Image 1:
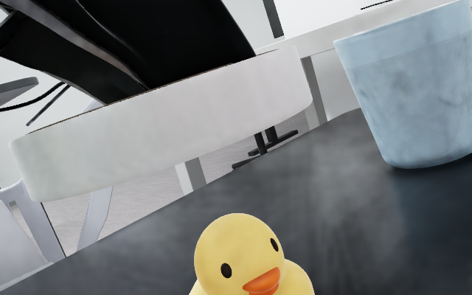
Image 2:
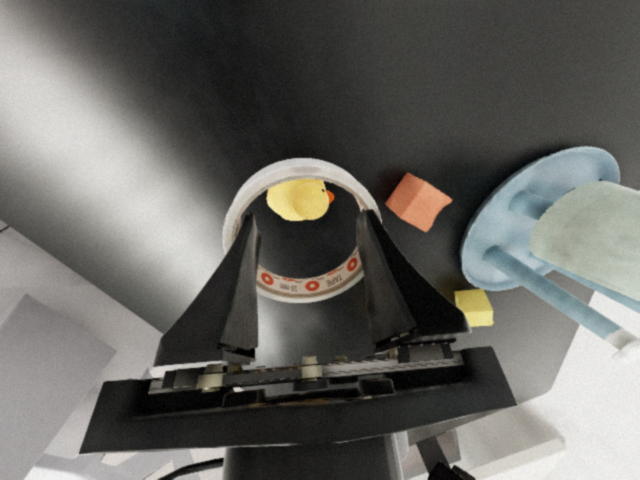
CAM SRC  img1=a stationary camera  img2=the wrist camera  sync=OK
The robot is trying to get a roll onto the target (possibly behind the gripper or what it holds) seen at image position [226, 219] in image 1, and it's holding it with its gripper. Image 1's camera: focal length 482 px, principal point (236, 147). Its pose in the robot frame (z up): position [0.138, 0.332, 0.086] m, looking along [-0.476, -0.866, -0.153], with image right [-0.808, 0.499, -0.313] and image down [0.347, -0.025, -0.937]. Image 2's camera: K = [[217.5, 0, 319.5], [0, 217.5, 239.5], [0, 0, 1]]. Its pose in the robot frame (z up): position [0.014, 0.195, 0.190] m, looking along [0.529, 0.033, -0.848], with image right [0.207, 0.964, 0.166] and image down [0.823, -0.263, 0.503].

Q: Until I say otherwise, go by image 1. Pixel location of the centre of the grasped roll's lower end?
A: (176, 146)
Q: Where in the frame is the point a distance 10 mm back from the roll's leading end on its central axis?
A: (165, 116)
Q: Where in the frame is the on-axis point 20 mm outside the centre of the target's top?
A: (205, 158)
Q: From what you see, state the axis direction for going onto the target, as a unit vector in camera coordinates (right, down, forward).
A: [0.31, 0.94, 0.15]
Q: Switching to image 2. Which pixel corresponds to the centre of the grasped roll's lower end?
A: (304, 231)
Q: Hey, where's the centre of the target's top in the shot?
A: (312, 208)
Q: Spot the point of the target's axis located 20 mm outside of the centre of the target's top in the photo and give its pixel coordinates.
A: (317, 219)
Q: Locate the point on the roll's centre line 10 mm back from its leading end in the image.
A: (305, 239)
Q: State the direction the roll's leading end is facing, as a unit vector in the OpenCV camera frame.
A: [-0.16, -0.51, 0.84]
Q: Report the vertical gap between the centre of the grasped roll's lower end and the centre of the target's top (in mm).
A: 25 mm
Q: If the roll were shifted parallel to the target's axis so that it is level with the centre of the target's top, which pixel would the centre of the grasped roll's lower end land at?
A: (300, 215)
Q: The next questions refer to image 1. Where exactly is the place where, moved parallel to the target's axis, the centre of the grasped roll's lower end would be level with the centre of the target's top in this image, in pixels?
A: (202, 220)
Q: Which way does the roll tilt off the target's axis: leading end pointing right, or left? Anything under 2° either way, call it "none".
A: none
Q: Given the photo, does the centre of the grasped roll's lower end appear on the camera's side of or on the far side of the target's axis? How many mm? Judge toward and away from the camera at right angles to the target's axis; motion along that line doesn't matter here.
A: far side, 8 mm
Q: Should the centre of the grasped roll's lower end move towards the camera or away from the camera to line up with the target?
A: towards
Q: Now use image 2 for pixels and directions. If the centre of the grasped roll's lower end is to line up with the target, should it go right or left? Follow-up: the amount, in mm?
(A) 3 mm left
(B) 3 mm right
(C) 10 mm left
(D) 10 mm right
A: D
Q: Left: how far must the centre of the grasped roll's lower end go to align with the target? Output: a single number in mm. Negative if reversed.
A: -10
